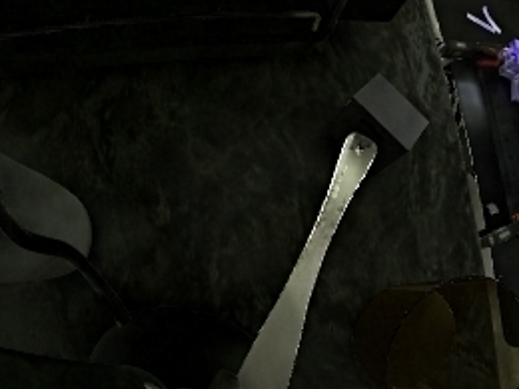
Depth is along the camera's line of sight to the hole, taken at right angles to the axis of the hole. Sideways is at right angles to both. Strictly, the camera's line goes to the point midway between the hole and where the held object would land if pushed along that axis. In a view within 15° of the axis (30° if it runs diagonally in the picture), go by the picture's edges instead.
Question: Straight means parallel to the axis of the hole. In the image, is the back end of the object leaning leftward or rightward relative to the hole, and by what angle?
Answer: Rightward, 11°
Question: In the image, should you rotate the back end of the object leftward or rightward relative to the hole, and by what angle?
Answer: Leftward, 11°
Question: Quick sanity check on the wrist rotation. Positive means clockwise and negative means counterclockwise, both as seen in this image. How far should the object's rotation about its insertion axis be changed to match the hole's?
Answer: 11°
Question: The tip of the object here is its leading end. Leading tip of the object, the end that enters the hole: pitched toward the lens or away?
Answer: Away
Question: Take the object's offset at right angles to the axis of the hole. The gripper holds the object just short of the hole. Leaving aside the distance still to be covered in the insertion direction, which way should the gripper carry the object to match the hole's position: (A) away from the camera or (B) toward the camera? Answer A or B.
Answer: A
